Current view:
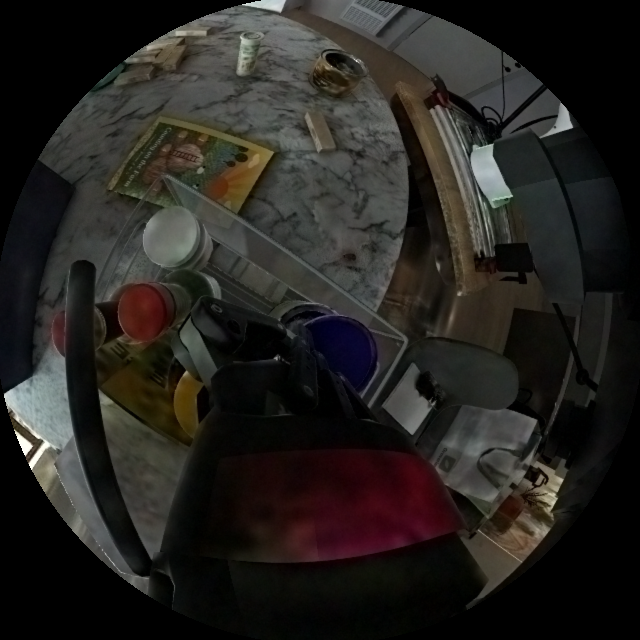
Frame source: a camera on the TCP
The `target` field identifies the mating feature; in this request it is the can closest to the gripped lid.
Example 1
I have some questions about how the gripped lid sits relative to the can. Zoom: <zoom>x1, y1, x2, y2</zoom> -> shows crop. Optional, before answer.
<zoom>230, 260, 410, 440</zoom>
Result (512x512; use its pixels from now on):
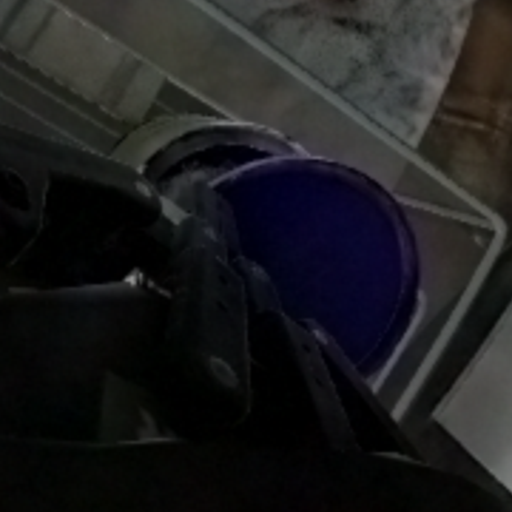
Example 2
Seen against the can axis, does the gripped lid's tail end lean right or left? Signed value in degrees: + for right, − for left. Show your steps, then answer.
Leading end at [282, 289]
10 mm back along its center line: [292, 303]
If it were straight, that would be at [296, 299]
The difference has a component of 3.9 px left
At about 3.12 px/mm, that's 3.9 / 3.12 = 1.2 mm
Its tail end leans asin(1.2 / 10) = 7° that way, so its leading end points right
Final answer: -7
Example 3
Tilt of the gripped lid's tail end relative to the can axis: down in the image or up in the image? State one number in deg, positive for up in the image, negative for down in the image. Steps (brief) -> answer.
Leading end at [282, 289]
10 mm back along its center line: [292, 303]
If it were straight, that would be at [296, 299]
The difference has a component of 3.1 px down in the image
At about 3.16 px/mm, that's 3.1 / 3.16 = 1.0 mm
Its tail end leans asin(1.0 / 10) = 6° that way, so its leading end points up in the image
Final answer: -6
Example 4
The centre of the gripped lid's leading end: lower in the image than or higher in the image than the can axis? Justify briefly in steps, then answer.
Leading end at [282, 289], can at [231, 242]
Gap along the axis ≈ 37.4 mm
Pushed straight on, it lands at [241, 257]
Its miss has a component of 15.9 px down in the image
Scale that way ≈ 2.68 px/mm
Offset = 15.9 / 2.68 = 5.9 mm
Final answer: lower
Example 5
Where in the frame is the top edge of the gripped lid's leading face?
[288, 153]
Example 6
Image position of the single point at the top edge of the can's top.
[230, 120]
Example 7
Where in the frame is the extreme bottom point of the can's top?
[232, 352]
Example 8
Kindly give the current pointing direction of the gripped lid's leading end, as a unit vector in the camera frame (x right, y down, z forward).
[-0.24, -0.25, 0.94]
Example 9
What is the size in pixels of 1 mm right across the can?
2.7
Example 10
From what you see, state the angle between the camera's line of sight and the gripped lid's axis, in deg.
30 degrees
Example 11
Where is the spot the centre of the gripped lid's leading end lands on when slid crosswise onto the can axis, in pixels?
[272, 272]
